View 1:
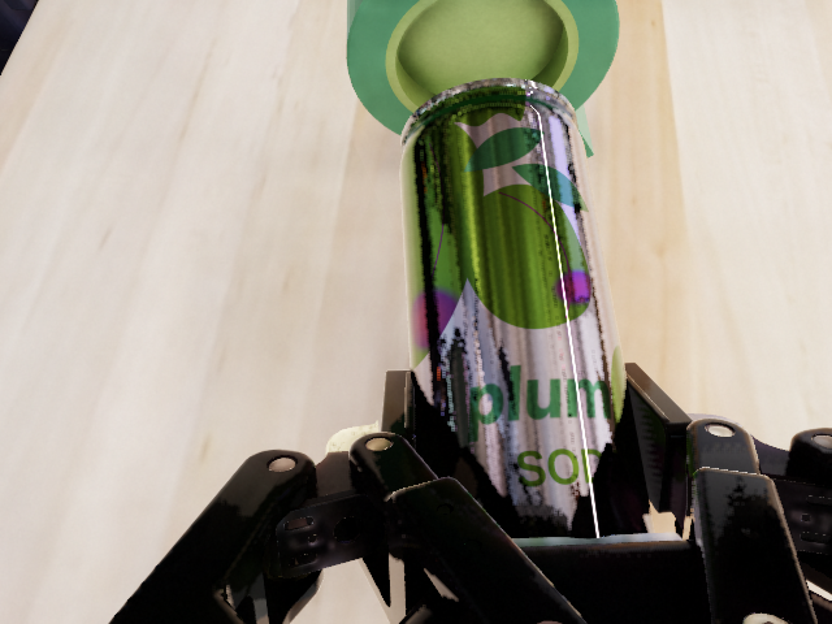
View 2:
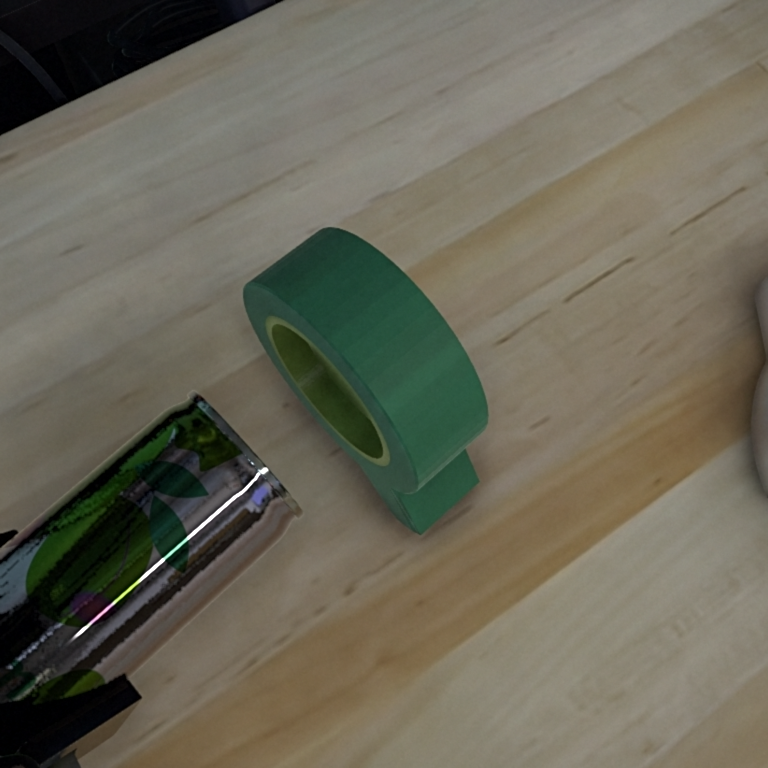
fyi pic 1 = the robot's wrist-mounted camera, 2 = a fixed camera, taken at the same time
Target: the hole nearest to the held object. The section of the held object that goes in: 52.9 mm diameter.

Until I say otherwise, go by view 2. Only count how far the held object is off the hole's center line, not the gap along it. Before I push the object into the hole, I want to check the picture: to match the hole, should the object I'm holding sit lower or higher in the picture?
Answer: lower

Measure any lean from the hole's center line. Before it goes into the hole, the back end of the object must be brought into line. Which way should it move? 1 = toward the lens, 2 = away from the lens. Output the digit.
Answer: 1

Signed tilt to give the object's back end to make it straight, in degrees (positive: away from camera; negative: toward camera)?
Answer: -4°

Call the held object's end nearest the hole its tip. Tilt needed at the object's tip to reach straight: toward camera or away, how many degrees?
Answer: Away, 4°

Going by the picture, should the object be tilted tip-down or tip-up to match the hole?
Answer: tip-down

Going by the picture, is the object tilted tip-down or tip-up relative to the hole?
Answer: tip-up
